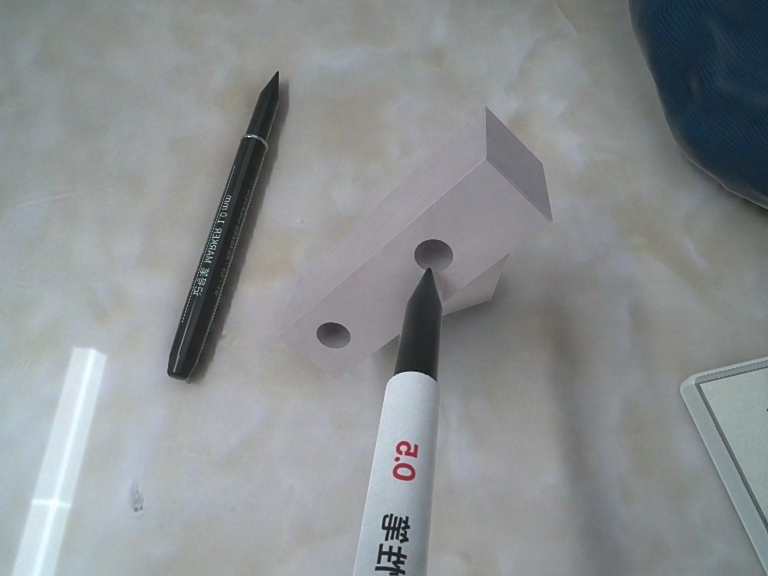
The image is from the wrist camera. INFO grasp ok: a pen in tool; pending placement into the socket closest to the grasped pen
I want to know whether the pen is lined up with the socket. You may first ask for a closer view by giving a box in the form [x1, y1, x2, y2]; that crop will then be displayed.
[340, 200, 490, 350]
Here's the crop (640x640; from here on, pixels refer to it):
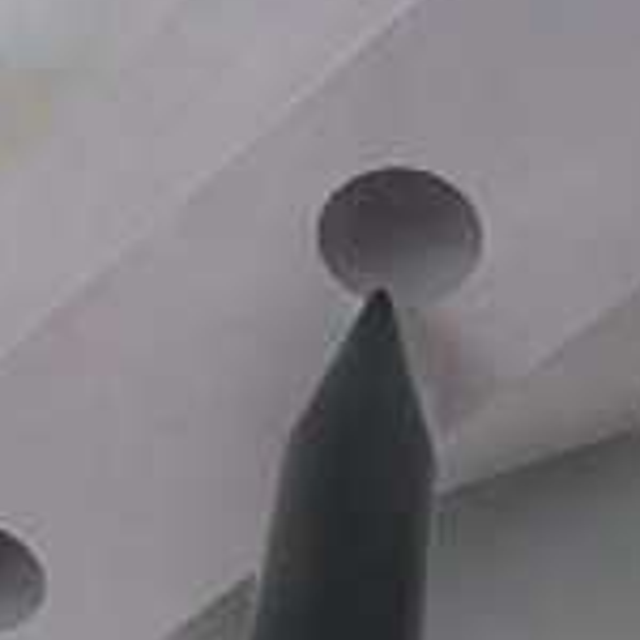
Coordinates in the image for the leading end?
(381, 288)
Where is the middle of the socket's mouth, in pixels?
(399, 238)
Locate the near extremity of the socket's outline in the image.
(407, 167)
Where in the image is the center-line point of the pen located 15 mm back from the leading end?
(359, 458)
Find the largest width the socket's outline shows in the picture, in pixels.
168
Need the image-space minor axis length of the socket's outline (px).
138
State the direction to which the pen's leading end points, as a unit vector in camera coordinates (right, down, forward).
[0.13, -0.59, 0.80]
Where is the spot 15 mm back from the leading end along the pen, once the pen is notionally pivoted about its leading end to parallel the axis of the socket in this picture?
(362, 460)
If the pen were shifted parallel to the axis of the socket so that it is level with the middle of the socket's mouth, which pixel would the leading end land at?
(382, 280)
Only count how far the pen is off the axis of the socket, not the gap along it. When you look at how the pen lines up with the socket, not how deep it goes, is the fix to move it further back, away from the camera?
No
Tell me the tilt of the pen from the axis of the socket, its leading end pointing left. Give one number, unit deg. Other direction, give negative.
-1
